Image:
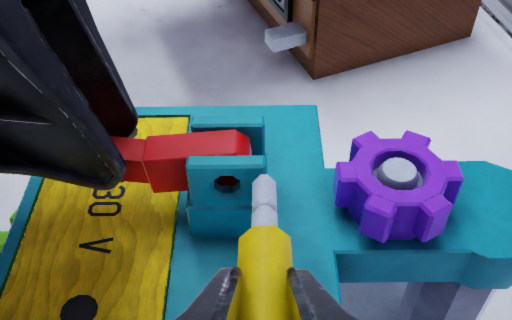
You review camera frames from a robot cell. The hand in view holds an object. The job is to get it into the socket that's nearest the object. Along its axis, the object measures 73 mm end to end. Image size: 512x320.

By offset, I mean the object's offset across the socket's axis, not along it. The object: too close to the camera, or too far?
Too close
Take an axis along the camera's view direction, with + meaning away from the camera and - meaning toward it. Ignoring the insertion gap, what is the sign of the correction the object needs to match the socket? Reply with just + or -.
+
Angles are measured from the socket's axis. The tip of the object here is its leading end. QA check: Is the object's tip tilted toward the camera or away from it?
The tip is tilted 14.1° away from the camera.
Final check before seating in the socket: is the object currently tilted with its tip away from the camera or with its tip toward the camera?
It is tilted with its tip 14.1° away from the camera.
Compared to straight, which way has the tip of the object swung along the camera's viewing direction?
Away from the camera
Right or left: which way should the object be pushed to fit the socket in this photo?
It should be pushed to the left.
